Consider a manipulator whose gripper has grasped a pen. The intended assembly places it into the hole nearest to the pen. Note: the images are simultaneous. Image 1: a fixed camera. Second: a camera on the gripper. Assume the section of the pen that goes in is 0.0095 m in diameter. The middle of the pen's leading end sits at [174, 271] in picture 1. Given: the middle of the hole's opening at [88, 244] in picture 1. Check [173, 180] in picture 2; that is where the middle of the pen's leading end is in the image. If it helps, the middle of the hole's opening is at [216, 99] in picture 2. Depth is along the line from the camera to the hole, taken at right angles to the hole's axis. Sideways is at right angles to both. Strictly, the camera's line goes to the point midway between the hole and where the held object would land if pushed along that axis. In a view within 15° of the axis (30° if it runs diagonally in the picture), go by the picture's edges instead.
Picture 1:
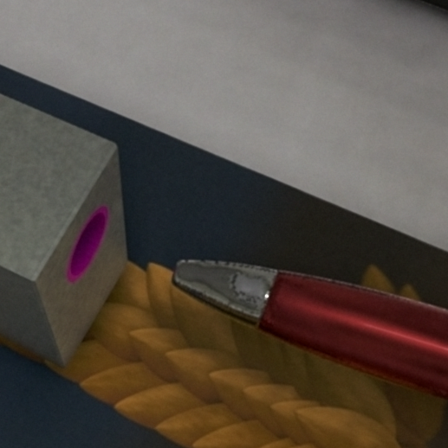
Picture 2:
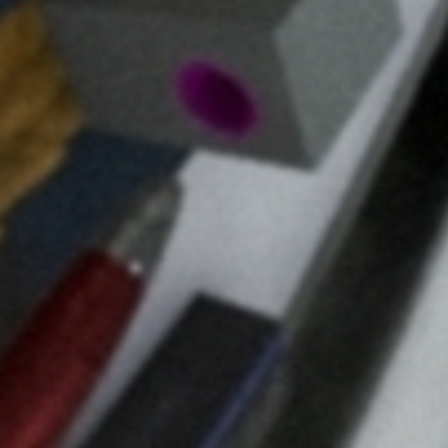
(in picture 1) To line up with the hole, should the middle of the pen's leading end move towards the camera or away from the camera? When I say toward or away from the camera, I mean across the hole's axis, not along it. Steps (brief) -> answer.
Picture 1: leading end at [174, 271], hole at [88, 244]
Picture 2: leading end at [173, 180], hole at [216, 99]
Let g be the gap along the axis, d the offset away from picture 1's camera, and s the offset downward in picture 1
s ≈ -1.9 mm
In picture 1 it looks 14.5 mm out along the axis: 0.96 g + 0.28 d = 14.5
In picture 2 it looks 2.2 mm across the axis (right is positive): -0.44 d - 0.9 s = 2.2
Solving: g = 15.4 mm, d = -1.1 mm
Answer: Away

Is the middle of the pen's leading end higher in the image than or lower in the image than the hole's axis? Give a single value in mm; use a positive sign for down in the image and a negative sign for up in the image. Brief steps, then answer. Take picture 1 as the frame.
Leading end at [174, 271], hole at [88, 244]
Gap along the axis ≈ 15.4 mm
Pushed straight in, it lands at [91, 233]
Its miss has a component of 11.7 px up in the image
Scale that way ≈ 6.11 px/mm
Offset = 11.7 / 6.11 = 1.9 mm
Answer: -1.9

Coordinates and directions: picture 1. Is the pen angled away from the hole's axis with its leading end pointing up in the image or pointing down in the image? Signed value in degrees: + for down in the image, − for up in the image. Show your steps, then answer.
Leading end at [174, 271]
30 mm back along its center line: [360, 329]
If it were straight, that would be at [350, 353]
The difference has a component of 27.0 px up in the image
At about 6.69 px/mm, that's 27.0 / 6.69 = 4.0 mm
Its rear end leans asin(4.0 / 30) = 8° that way, so its leading end points down in the image
Answer: 8

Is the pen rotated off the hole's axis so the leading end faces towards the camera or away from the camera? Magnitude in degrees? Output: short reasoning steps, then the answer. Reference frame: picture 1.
If it were straight, the pen would be seen about 79° from end-on
It's seen about 85° from end-on
Its rear end leans 85 - 79 = 6° away from the camera, so its leading end points towards the camera
Answer: Towards, 6°
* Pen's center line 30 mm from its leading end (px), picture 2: [53, 362]
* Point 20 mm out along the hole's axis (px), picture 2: [142, 193]
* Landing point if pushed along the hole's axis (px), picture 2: [228, 108]
